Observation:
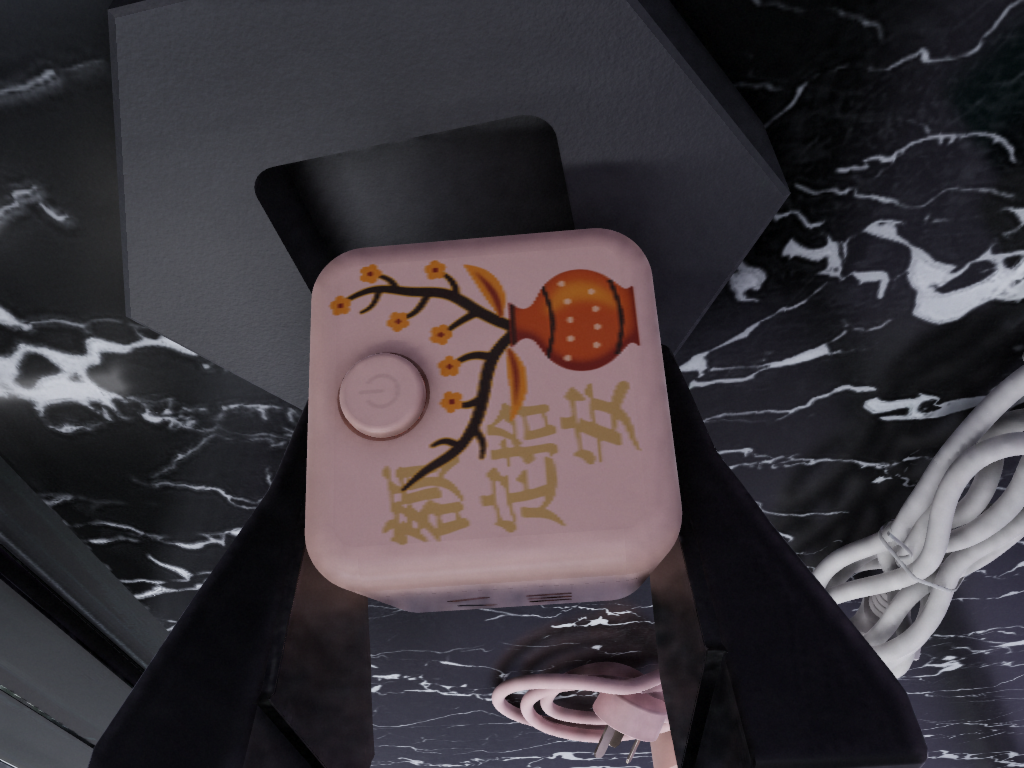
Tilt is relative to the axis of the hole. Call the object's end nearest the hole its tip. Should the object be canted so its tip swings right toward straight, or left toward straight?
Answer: Right
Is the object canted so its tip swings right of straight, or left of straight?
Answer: Left
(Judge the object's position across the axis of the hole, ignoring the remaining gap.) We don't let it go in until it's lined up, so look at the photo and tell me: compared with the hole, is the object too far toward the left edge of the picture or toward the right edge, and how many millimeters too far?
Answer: Toward the right edge, 10.9 mm
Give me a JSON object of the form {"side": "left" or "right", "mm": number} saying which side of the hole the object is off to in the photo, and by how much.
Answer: {"side": "right", "mm": 10.9}
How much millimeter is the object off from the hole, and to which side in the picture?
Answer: 10.9 mm to the right
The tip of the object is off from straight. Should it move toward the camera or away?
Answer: away
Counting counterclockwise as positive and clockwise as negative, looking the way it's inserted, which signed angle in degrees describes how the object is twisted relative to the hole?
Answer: -7°
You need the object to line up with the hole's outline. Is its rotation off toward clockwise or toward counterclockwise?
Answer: It's off toward clockwise.
